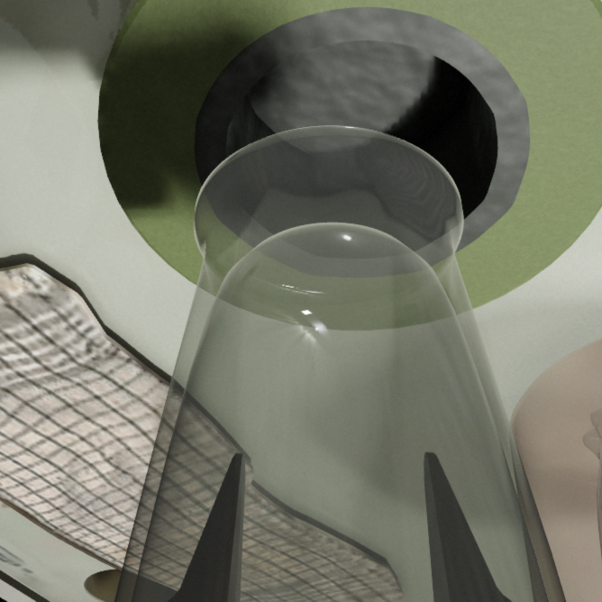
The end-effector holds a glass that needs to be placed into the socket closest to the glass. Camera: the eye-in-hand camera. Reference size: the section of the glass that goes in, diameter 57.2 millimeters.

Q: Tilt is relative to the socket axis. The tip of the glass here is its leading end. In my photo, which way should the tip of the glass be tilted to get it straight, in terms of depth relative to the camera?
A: Away from the camera
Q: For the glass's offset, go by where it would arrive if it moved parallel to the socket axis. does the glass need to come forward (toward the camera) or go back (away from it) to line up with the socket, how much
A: forward, 5 mm
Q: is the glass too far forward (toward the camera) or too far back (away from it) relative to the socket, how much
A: too far back, 5 mm
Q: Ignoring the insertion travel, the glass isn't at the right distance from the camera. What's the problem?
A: It's too far from the camera.
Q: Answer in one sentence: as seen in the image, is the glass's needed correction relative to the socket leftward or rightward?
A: Its needed correction is rightward.
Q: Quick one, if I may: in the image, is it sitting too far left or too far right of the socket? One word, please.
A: left
